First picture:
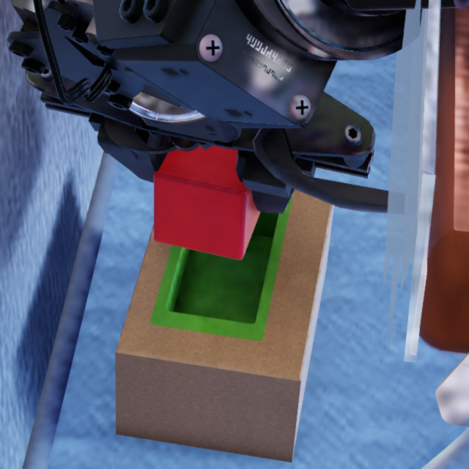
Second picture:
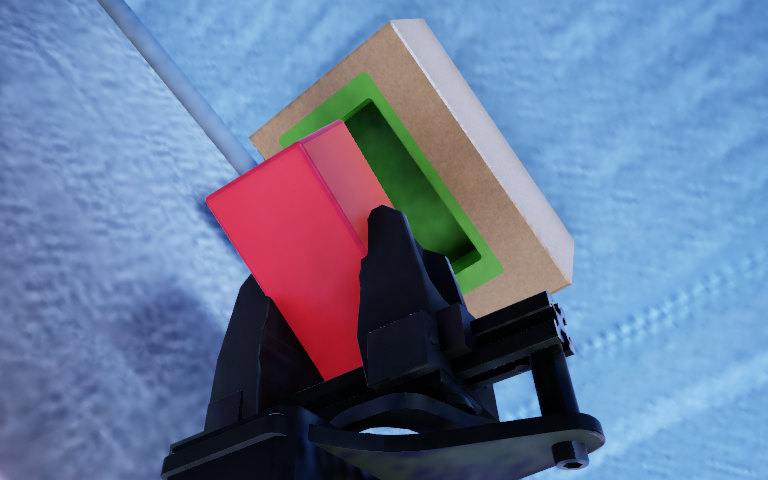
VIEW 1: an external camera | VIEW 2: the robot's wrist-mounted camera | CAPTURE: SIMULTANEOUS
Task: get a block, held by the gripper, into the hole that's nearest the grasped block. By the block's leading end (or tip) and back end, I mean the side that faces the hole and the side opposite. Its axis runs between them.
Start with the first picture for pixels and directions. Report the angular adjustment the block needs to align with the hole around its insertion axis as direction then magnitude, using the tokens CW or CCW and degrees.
CCW 6
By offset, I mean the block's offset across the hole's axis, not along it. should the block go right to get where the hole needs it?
yes
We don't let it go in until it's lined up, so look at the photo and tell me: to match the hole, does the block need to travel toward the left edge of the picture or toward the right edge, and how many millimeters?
Toward the right edge, 2.1 mm
